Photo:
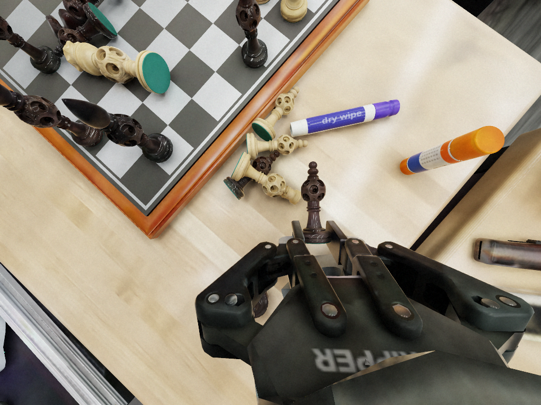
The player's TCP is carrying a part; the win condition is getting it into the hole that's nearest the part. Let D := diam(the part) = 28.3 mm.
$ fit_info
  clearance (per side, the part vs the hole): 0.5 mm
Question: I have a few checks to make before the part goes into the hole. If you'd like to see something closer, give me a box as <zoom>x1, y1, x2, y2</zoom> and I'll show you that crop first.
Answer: <zoom>230, 140, 400, 310</zoom>
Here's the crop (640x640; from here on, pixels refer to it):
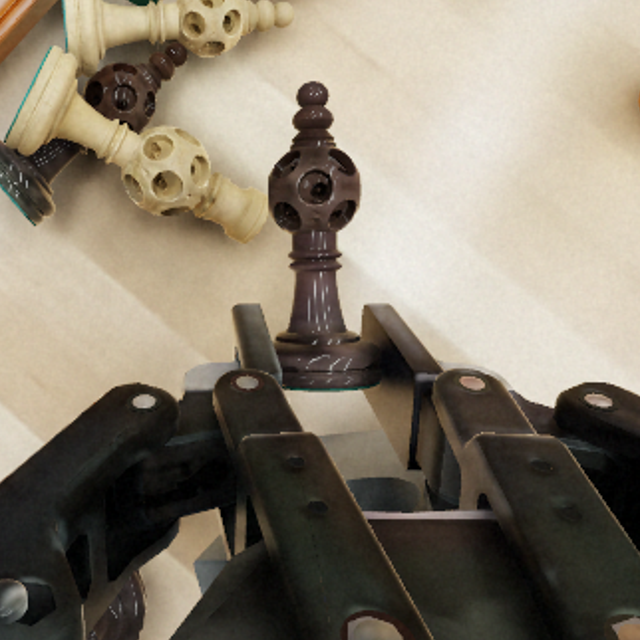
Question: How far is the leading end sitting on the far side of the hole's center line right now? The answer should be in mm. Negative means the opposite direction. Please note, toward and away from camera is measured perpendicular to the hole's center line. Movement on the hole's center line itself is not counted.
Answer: +5.4
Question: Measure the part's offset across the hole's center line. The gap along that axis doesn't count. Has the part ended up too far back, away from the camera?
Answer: Yes
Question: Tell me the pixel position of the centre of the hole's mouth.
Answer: (351, 504)
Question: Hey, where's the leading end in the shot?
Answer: (317, 381)
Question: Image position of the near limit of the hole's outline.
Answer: (359, 533)
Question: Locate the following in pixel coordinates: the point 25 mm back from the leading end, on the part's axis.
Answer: (314, 271)
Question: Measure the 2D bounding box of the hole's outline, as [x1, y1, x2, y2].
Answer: [285, 477, 420, 535]
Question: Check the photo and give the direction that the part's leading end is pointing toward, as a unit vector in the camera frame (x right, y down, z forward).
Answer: [0.02, 1.00, -0.04]
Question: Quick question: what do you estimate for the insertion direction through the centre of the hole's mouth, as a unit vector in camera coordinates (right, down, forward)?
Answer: [0.27, 0.96, -0.05]
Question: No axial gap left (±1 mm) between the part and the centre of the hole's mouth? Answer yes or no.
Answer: No
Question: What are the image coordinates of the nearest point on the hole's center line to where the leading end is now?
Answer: (316, 386)
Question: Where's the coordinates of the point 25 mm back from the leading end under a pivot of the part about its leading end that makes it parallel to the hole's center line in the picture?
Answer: (286, 275)
